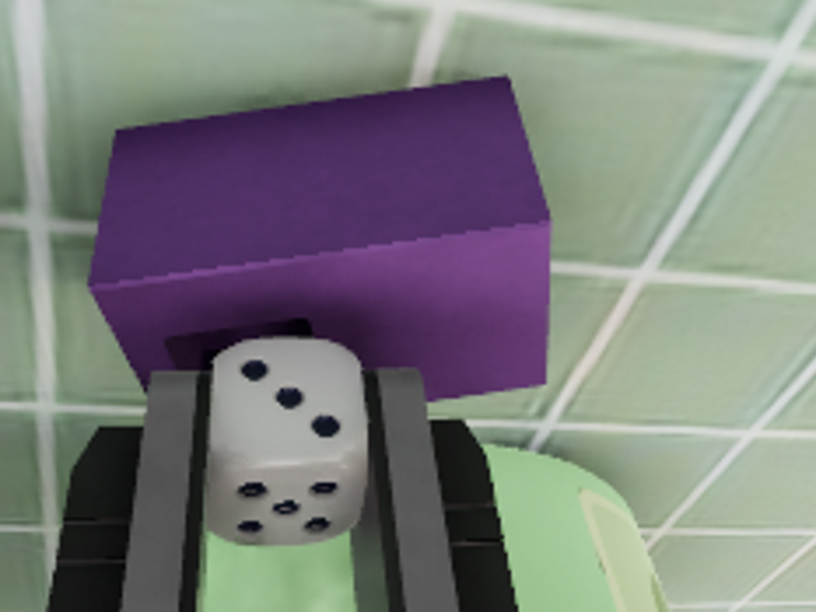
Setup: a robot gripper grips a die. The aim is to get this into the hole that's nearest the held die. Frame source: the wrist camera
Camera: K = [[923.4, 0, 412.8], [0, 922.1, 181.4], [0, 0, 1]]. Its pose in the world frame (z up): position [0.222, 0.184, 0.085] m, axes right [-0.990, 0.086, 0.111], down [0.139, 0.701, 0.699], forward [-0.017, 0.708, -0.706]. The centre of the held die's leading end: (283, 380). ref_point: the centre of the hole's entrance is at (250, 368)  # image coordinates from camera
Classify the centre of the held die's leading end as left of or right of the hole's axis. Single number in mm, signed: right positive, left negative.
+4

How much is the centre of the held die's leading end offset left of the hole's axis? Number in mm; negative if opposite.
-4

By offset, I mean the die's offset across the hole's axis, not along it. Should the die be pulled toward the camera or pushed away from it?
pushed

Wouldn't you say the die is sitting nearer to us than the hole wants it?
Yes

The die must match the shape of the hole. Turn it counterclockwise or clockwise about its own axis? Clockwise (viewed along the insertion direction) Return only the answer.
counterclockwise

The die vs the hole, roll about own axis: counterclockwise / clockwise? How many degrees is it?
14.2° clockwise

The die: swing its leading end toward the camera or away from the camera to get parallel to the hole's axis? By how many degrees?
3.7° toward

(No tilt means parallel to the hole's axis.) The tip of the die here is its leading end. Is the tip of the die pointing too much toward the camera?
No

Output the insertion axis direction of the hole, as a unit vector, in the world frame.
[0.00, 0.00, -1.00]

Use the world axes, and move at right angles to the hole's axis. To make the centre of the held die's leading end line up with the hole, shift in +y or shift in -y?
+y

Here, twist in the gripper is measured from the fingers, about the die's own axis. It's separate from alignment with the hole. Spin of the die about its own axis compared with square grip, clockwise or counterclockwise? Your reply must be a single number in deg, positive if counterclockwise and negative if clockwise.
-0.5

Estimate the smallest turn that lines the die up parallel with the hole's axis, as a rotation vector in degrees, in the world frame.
[-4, 1, 0]

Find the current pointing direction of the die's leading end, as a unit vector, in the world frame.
[0.02, 0.06, -1.00]

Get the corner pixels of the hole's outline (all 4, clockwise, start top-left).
(160, 337), (308, 316), (330, 396), (198, 415)

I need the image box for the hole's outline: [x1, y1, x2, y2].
[160, 316, 330, 415]

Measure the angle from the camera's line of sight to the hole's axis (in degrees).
55.6

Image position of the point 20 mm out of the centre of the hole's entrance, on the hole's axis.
(247, 515)

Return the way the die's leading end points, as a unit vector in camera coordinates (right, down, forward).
[-0.13, -0.65, 0.75]

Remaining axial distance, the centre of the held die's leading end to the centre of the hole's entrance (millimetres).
5 mm

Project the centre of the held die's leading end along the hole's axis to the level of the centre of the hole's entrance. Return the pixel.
(282, 347)

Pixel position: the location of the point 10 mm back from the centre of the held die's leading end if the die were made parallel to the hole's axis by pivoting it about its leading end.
(284, 453)
